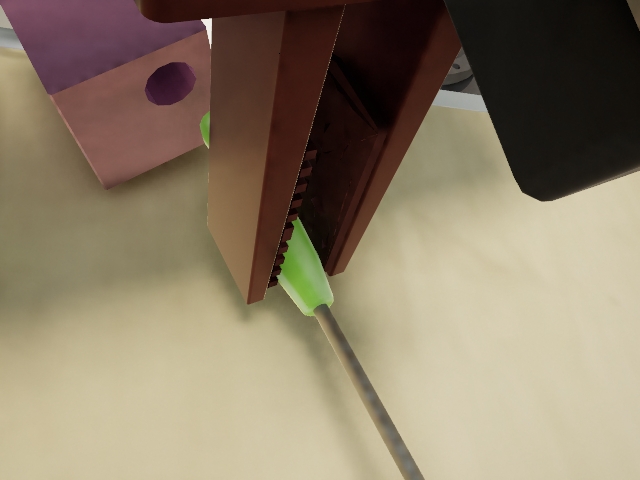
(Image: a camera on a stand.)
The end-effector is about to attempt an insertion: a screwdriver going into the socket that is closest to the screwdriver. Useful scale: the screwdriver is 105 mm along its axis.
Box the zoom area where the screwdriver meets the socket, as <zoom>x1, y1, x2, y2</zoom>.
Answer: <zoom>80, 0, 280, 200</zoom>
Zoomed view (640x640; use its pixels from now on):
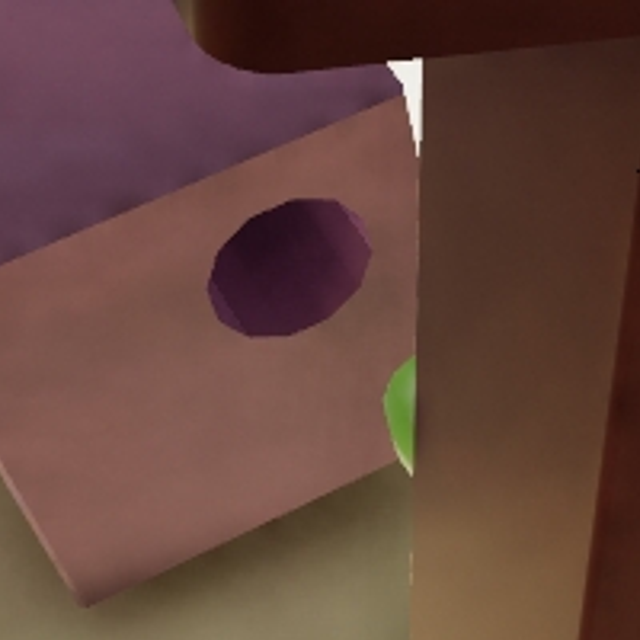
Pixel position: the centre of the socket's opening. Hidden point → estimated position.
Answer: [291, 270]
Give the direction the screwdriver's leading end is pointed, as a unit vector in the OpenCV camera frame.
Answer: [-0.45, -0.77, 0.45]
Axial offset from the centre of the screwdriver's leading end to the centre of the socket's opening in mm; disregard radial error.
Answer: 7.4 mm
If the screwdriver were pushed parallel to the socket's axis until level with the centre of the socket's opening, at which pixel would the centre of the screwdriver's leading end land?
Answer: [392, 320]
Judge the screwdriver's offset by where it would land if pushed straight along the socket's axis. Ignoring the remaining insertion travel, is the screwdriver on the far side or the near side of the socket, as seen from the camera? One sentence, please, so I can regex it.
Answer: It is on the far side.
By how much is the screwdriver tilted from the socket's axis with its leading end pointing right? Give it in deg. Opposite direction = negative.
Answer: +4
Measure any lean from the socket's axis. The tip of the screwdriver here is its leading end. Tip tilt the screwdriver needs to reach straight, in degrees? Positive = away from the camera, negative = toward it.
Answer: -4°
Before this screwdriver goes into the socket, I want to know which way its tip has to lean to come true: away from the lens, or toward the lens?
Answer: Toward the lens
